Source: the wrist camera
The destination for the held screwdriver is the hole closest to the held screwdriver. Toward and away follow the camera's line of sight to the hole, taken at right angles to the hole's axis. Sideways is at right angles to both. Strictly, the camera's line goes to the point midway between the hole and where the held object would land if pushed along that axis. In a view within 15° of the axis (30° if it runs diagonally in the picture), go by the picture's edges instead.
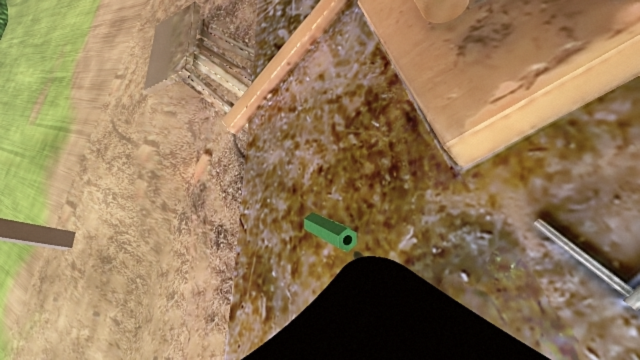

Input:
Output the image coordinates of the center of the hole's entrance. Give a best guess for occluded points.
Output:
(347,240)
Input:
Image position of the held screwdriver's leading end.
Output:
(354,252)
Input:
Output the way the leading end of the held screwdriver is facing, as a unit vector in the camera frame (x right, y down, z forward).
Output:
[-0.11, -0.10, 0.99]
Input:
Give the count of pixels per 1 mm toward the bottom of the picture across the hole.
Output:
1.7
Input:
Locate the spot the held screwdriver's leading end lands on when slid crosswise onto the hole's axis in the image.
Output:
(354,243)
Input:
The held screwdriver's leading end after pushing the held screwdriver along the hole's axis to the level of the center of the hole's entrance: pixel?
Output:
(348,248)
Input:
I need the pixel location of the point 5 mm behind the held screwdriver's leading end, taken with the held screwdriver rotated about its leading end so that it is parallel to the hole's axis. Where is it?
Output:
(359,254)
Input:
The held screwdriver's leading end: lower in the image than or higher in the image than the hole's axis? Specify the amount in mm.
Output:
4.1 mm lower
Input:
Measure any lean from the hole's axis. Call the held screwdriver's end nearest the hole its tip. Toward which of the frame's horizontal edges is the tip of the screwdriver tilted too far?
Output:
Toward the top edge
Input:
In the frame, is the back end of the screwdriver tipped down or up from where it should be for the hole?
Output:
down
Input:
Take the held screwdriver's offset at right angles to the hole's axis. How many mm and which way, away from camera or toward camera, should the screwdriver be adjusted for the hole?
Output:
3.2 mm toward the camera.
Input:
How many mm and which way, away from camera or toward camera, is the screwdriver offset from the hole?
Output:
3.2 mm away from the camera.
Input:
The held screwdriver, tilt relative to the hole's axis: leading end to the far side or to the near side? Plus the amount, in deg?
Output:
20° to the far side
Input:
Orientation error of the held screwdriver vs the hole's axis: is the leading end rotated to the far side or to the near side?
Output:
far side
